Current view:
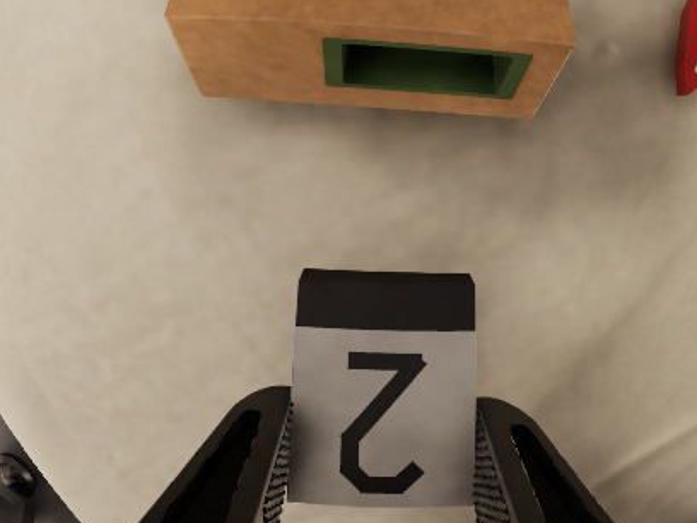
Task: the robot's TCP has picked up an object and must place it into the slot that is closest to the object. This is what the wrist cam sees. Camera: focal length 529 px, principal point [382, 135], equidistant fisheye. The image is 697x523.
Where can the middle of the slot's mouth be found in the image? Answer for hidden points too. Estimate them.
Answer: [425, 70]
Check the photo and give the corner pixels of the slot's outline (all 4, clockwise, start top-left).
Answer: [341, 43], [514, 57], [497, 94], [342, 83]
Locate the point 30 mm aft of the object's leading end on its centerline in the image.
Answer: [381, 470]
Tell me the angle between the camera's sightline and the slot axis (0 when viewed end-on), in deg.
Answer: 55.9 degrees
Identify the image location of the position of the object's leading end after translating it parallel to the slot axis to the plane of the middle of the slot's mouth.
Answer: [396, 62]
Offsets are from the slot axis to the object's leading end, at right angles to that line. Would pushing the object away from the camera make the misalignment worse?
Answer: No
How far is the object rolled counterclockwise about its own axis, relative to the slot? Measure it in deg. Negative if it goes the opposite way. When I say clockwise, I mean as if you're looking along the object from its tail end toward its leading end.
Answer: +1.4
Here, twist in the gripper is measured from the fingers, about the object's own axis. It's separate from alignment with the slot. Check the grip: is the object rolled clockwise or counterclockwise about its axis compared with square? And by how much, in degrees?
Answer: counterclockwise, 1.1 degrees
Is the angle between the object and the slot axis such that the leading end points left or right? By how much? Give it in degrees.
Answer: left, 1.5 degrees
